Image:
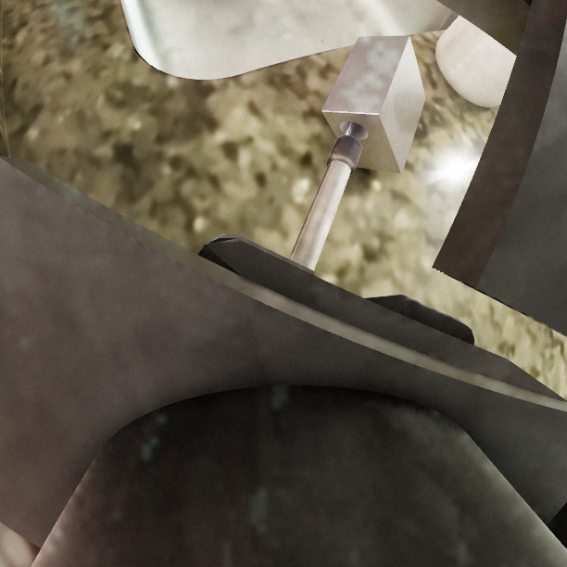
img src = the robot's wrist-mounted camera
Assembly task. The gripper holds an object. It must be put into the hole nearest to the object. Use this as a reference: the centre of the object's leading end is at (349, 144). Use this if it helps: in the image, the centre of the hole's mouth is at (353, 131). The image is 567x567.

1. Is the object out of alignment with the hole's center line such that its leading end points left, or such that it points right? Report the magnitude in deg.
Left, 1°
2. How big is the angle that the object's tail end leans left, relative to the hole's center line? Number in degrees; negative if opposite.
-1
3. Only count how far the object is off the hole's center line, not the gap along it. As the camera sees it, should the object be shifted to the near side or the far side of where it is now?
the near side
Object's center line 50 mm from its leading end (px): (318, 224)
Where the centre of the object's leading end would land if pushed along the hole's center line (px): (352, 135)
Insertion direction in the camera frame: [0.38, -0.88, 0.28]
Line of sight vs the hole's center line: 58°
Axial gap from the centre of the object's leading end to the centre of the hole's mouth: 6 mm
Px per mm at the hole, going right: 2.0
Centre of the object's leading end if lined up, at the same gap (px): (350, 140)
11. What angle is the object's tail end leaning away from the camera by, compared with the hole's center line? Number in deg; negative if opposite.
-14
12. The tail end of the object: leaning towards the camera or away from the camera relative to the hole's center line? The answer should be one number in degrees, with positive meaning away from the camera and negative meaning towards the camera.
-14
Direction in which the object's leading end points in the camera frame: [0.32, -0.80, 0.51]
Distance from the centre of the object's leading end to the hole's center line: 4 mm
